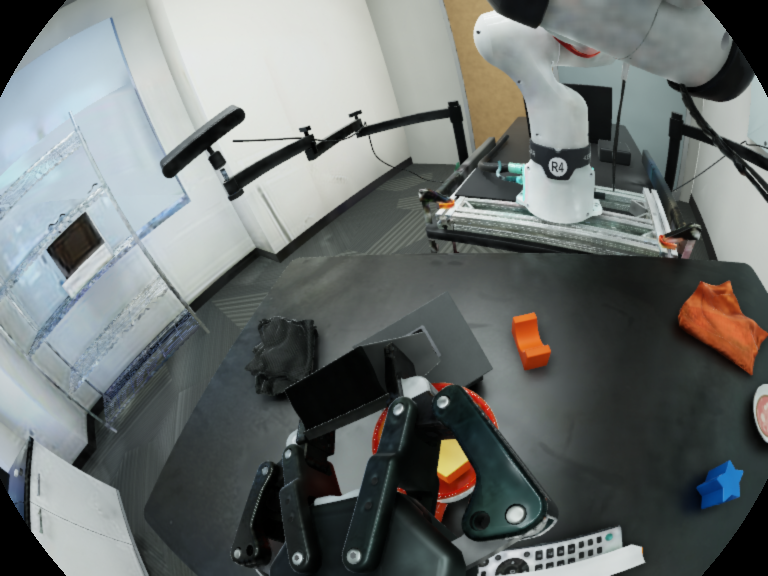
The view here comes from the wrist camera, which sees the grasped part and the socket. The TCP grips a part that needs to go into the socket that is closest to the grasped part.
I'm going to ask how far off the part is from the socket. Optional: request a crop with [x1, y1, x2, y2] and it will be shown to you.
[280, 270, 490, 480]
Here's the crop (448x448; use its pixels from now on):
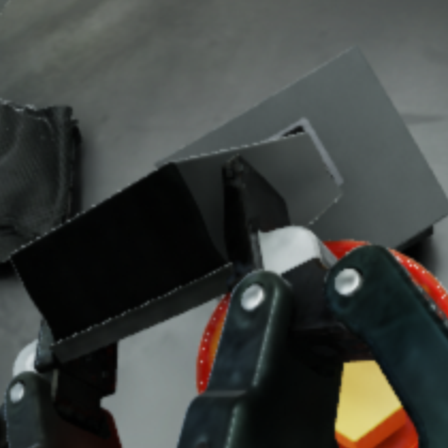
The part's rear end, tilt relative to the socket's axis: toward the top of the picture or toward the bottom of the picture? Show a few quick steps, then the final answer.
Leading end at [271, 192]
50 mm back along its center line: [229, 214]
If it were straight, that would be at [267, 207]
The difference has a component of 8.3 px toward the bottom of the picture
At about 3.04 px/mm, that's 8.3 / 3.04 = 2.7 mm
Its rear end leans asin(2.7 / 50) = 3° that way, so its leading end points toward the top of the picture
Final answer: Down
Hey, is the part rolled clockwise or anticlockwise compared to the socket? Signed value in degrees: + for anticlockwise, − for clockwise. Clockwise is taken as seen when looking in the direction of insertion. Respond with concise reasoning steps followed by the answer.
Across its leading end, its midline runs from [253, 161] to [288, 224]
Matched to the socket, that would run from [253, 161] to [288, 223]
So it's rolled about 0°
Final answer: 0
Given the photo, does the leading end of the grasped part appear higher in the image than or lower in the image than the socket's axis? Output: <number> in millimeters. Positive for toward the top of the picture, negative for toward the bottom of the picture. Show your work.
Leading end at [271, 192], socket at [266, 184]
Gap along the axis ≈ 20.3 mm
Pushed straight in, it lands at [272, 188]
Its miss has a component of 4.7 px toward the bottom of the picture
Scale that way ≈ 2.29 px/mm
Offset = 4.7 / 2.29 = 2.1 mm
Final answer: -2.1
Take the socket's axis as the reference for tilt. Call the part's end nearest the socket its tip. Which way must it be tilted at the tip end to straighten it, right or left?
left
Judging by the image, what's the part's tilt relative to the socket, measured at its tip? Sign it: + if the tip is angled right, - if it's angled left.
14°
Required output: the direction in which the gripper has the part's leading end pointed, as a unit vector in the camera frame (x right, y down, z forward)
[0.35, 0.09, 0.93]
